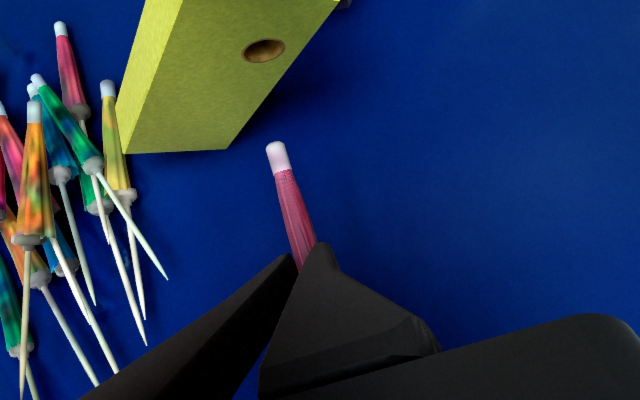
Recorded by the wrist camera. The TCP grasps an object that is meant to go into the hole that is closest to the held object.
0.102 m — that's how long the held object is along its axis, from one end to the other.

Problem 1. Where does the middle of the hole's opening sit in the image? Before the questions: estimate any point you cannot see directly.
[263, 51]

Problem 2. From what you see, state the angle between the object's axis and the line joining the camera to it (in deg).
75°

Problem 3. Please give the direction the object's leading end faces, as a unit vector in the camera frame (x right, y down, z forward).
[-0.29, -0.95, 0.14]

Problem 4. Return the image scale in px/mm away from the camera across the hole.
1.9

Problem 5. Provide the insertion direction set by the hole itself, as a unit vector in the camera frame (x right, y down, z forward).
[-0.24, -0.94, 0.23]

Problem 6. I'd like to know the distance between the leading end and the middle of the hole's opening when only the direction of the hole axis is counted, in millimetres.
24.2 mm

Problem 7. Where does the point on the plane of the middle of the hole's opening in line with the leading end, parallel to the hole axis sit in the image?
[254, 61]

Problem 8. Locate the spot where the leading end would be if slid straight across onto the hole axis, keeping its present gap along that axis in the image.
[283, 134]

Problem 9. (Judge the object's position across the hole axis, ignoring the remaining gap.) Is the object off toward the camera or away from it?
away

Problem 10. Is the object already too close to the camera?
No

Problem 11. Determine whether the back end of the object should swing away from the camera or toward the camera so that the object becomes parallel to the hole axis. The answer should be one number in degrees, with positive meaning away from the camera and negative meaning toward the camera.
-5

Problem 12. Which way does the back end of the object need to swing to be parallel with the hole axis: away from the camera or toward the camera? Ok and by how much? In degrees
toward, 5°
